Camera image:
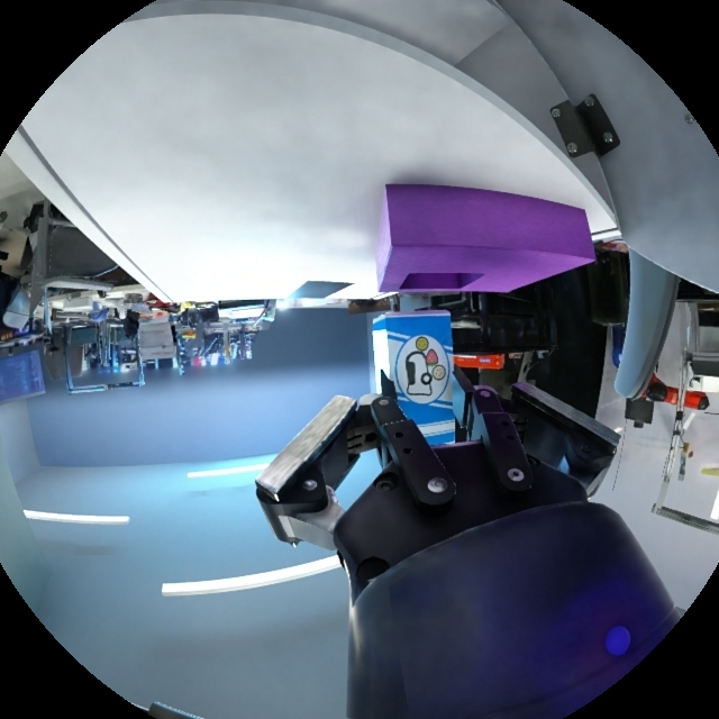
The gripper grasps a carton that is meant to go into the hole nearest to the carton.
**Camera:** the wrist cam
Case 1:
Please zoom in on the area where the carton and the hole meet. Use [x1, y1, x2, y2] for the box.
[270, 190, 550, 470]
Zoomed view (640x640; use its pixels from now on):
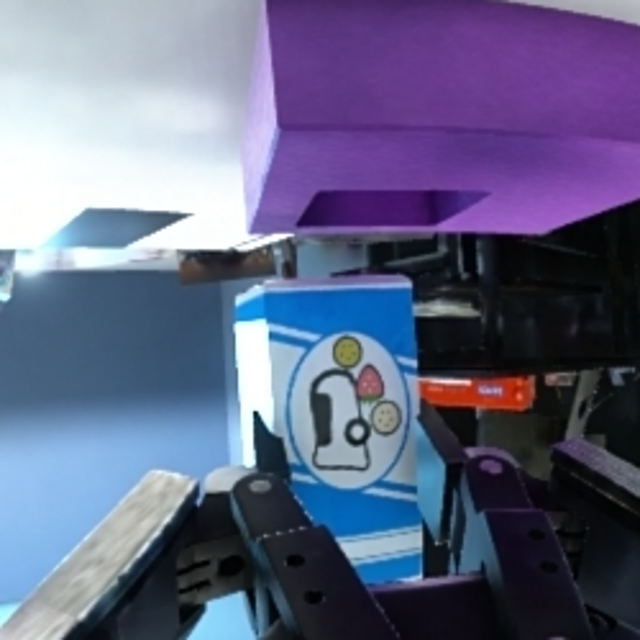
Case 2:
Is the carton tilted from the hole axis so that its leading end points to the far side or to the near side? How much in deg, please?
Near side, 1 degree
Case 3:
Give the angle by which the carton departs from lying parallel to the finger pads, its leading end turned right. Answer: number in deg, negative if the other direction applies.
-1
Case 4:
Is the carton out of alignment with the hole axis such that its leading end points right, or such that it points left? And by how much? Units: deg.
Left, 1 degree
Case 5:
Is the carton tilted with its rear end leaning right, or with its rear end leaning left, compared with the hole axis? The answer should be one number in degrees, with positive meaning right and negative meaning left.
1
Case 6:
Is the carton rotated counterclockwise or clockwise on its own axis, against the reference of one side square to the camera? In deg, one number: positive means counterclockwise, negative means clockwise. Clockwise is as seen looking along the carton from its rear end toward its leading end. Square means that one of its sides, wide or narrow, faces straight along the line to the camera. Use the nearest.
-18
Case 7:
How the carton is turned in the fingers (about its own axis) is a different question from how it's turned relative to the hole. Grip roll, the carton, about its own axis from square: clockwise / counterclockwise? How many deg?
Clockwise, 9 degrees
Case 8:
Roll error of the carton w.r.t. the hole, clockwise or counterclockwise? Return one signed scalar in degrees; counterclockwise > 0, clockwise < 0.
-8
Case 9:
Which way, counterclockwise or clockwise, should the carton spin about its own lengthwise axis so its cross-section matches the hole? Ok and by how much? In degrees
Counterclockwise, 8 degrees
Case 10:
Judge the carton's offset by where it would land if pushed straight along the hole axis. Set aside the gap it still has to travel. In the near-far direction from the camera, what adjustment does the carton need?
Move it nearer the camera.
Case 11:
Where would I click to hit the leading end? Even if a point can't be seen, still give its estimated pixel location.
[316, 284]
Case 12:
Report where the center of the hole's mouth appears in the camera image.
[386, 210]
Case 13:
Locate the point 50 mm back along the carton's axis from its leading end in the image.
[328, 471]
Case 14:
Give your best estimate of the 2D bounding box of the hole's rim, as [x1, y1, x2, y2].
[293, 189, 497, 228]
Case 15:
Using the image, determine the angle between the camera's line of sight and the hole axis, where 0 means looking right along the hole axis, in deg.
78 degrees
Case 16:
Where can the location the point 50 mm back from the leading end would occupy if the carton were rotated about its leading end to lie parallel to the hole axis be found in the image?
[324, 471]
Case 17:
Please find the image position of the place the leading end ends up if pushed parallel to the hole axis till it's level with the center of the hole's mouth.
[312, 223]
